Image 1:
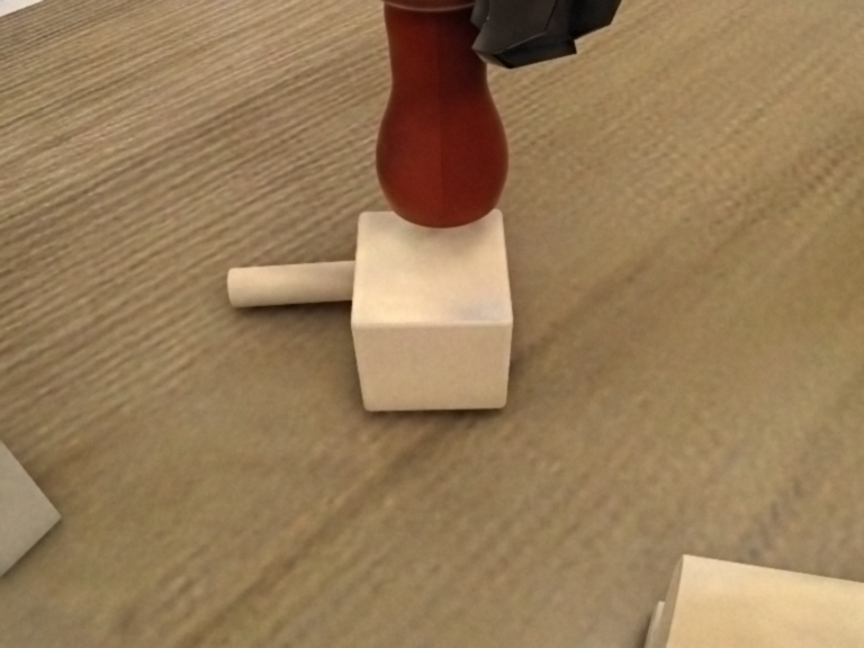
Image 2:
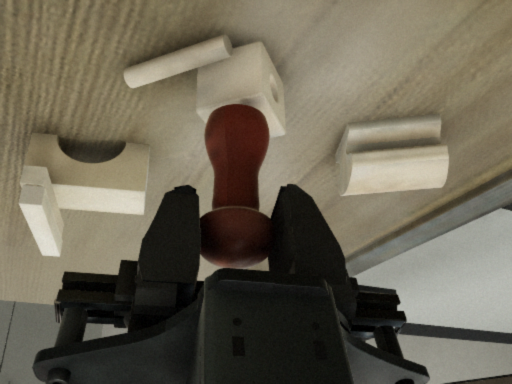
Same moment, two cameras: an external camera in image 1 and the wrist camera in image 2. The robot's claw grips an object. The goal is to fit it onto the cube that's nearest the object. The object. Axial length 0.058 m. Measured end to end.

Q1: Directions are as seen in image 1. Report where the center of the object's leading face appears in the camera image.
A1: [443, 190]

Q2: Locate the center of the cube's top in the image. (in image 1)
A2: [430, 259]

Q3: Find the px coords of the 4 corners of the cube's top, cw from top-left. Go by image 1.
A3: [358, 209], [501, 205], [514, 316], [349, 320]

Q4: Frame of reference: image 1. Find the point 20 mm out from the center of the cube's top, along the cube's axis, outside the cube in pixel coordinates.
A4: [427, 173]

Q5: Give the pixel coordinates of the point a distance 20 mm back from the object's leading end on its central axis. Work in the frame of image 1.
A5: [440, 99]

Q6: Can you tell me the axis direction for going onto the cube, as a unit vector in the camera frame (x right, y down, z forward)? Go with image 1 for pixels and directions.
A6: [0.02, 0.66, 0.75]

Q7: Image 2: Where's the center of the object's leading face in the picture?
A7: [237, 120]

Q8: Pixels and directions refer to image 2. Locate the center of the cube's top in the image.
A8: [242, 124]

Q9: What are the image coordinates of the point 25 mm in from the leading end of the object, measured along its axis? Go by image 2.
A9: [236, 178]

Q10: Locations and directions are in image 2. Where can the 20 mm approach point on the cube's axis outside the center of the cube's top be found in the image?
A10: [242, 166]

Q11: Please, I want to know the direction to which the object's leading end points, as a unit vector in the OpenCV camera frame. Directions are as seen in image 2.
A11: [0.00, -0.89, 0.45]

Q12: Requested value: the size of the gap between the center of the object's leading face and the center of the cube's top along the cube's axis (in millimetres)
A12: 6.6

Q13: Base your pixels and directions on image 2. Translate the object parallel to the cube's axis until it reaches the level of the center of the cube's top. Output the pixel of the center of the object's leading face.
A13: [237, 107]

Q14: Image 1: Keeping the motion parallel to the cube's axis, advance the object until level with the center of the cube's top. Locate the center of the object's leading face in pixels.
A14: [443, 217]

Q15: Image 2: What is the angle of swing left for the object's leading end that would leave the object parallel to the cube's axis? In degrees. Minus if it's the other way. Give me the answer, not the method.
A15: 1

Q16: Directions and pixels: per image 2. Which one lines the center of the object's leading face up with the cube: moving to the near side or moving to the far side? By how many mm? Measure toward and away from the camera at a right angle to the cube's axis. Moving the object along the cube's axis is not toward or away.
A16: 11.9 mm to the far side

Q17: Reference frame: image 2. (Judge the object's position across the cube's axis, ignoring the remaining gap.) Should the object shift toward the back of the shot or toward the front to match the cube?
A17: Toward the back
